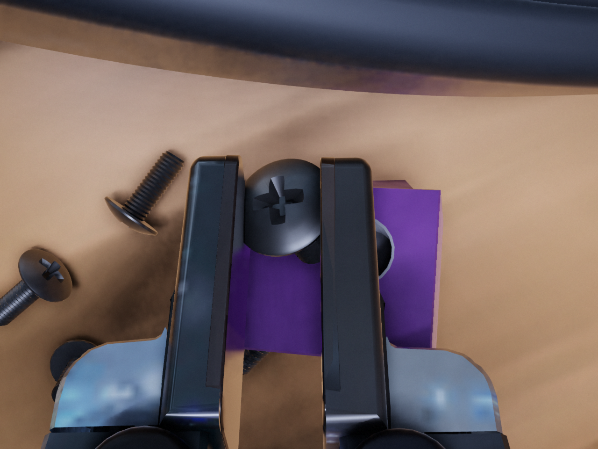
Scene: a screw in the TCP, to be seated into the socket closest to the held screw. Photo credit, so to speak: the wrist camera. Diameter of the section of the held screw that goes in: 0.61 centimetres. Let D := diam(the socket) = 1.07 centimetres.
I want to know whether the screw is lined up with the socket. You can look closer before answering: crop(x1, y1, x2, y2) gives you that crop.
crop(200, 120, 440, 360)
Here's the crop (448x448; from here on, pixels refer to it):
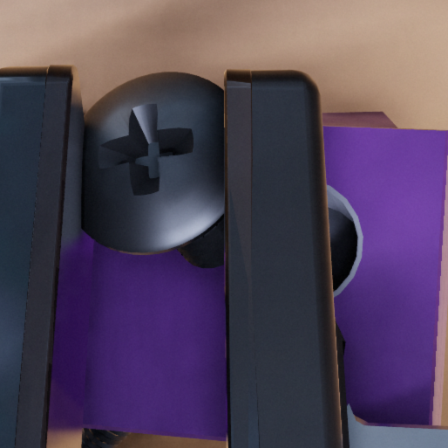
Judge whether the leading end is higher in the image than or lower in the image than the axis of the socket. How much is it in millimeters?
Lower, 0.1 mm
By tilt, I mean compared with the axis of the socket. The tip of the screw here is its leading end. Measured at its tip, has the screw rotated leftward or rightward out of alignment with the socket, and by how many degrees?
Rightward, 6°
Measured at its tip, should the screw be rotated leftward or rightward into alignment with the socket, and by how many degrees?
Leftward, 6°
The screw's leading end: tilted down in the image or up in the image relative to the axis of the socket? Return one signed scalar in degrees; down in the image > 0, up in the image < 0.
+13
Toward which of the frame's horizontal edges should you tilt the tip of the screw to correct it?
Toward the top edge
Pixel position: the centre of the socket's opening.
(296, 243)
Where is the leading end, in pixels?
(215, 239)
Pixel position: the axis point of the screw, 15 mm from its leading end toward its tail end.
(158, 166)
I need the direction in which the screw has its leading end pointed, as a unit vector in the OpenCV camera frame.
[0.31, 0.40, 0.86]
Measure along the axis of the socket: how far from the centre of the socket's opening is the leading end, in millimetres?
Unclear when looking along the axis: about 0 to 13 mm. A look from the side would settle it.
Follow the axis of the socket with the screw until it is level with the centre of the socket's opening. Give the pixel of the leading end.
(224, 246)
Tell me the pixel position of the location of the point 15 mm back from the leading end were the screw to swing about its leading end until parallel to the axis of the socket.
(178, 209)
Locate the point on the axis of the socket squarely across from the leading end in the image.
(290, 236)
